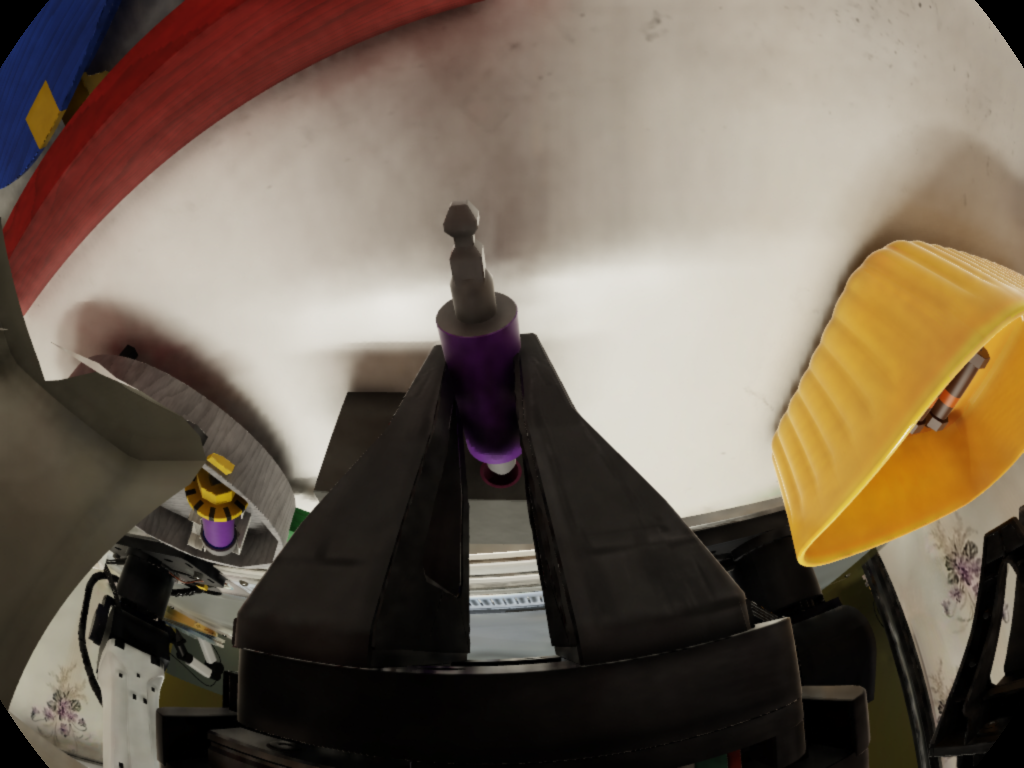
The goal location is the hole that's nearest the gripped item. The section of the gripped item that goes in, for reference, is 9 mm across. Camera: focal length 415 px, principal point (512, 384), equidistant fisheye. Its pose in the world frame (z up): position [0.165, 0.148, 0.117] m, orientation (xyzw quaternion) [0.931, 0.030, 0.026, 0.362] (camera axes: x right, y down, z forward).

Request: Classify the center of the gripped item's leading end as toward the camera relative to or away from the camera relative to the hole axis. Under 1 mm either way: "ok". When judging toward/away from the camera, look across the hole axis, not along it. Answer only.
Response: Toward

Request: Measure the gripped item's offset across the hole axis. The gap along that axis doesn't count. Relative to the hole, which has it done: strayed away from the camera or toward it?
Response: toward

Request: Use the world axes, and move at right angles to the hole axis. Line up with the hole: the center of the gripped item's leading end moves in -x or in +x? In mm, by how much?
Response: 0.4 mm -x

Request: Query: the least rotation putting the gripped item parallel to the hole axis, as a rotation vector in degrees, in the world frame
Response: [-1, 0, -7]

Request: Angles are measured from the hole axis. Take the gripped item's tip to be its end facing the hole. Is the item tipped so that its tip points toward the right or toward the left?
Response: Its tip points toward the right.

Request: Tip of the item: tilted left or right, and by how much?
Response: Right by 6°

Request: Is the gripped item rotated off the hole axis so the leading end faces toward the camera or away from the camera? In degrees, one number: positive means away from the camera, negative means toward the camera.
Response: 1

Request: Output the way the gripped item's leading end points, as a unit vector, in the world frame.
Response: [0.16, -0.99, -0.02]

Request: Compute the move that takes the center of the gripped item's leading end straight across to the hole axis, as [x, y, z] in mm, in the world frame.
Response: [-0.4, 0.0, -2.8]
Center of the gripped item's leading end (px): (502, 466)
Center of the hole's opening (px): (500, 470)
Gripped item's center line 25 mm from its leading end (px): (493, 413)
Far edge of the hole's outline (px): (501, 456)
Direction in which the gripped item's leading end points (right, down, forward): [0.08, 0.72, 0.69]
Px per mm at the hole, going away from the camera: 2.5
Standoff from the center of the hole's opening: 6.0 mm
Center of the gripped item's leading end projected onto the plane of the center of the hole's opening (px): (502, 477)
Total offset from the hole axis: 2.8 mm
